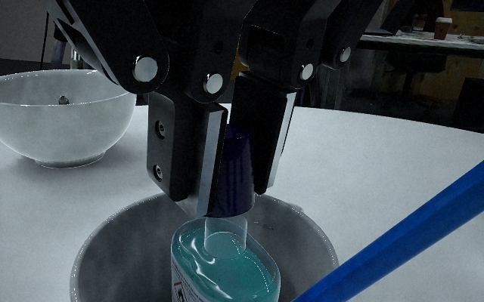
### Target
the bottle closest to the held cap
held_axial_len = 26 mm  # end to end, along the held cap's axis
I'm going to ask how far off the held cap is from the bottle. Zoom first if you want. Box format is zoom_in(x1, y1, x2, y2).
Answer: zoom_in(130, 132, 300, 302)
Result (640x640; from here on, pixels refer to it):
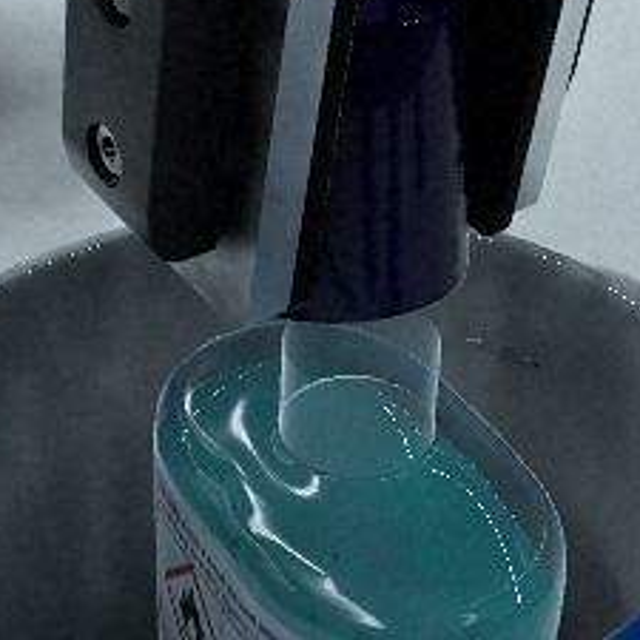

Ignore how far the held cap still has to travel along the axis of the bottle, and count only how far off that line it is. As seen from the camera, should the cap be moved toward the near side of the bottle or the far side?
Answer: near

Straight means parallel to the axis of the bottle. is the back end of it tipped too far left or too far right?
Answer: left

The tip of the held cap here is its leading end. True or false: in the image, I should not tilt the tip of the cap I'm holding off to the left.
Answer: False

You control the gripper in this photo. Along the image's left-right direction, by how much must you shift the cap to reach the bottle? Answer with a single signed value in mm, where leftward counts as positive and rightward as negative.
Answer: -2 mm

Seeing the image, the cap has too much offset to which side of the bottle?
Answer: The left

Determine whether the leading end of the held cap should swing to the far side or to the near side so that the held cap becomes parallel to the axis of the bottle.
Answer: far side

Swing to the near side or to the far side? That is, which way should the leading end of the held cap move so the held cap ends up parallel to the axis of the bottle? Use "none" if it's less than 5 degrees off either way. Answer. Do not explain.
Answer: far side
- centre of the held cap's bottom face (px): [348, 269]
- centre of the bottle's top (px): [361, 424]
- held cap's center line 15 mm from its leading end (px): [340, 116]
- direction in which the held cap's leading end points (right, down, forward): [0.03, 0.96, 0.29]
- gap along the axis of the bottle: 17 mm
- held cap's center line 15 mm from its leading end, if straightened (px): [355, 124]
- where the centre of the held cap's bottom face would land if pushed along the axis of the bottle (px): [342, 418]
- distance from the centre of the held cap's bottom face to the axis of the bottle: 2 mm
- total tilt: 8.8 degrees
